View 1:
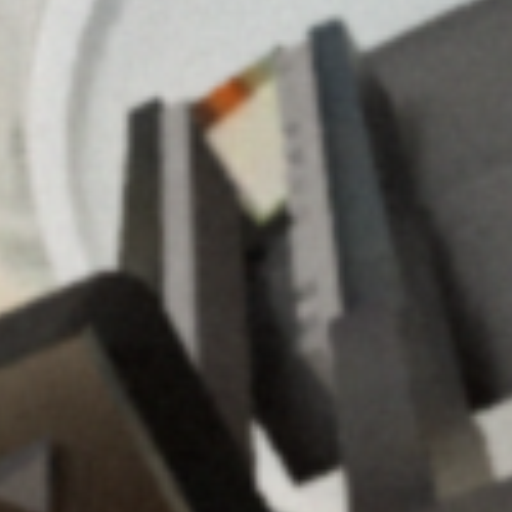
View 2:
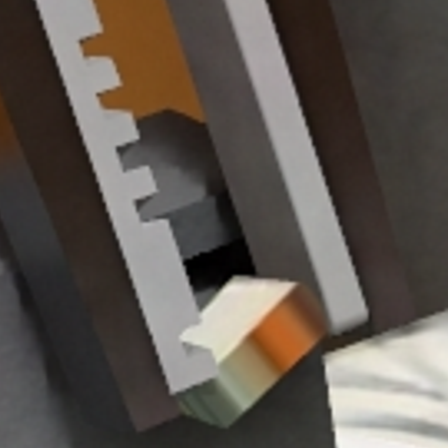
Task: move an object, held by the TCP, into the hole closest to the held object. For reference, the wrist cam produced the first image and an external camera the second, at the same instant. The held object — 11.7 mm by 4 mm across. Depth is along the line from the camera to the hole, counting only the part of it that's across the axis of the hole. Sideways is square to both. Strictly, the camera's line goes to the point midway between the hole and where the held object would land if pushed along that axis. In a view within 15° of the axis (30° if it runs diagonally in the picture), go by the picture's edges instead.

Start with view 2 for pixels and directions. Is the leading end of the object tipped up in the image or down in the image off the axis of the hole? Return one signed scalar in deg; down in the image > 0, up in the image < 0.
7.6

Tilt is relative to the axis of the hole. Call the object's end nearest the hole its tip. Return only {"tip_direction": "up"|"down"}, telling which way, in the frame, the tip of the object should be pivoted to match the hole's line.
{"tip_direction": "up"}

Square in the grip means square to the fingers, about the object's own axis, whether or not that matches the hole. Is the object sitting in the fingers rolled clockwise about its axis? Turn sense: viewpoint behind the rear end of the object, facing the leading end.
No

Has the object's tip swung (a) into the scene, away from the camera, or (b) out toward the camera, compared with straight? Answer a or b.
a

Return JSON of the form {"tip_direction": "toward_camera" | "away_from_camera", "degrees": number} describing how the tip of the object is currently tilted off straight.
{"tip_direction": "away_from_camera", "degrees": 15.1}

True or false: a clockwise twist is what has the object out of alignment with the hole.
False

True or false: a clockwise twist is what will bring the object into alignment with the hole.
True

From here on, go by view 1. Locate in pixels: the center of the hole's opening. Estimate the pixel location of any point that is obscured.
[295, 237]

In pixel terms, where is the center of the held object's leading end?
[299, 185]

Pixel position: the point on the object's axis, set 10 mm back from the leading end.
[258, 114]

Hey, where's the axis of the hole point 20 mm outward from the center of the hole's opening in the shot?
[201, 74]

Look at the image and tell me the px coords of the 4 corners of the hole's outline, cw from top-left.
[245, 252], [350, 204], [346, 222], [239, 271]

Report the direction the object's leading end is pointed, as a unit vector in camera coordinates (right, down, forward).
[0.44, 0.73, 0.52]

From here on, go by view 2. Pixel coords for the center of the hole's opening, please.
[193, 283]

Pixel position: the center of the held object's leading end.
[199, 340]

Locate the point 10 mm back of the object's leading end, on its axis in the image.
[245, 351]

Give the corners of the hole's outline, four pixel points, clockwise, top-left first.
[122, 283], [252, 233], [260, 284], [133, 334]

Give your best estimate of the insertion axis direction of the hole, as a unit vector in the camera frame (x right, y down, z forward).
[-0.47, -0.32, 0.83]

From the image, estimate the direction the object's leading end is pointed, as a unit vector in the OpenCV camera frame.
[-0.33, -0.08, 0.94]

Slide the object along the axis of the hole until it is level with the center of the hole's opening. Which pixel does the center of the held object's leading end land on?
[176, 325]

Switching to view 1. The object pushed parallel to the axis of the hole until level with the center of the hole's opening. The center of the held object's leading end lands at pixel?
[317, 217]
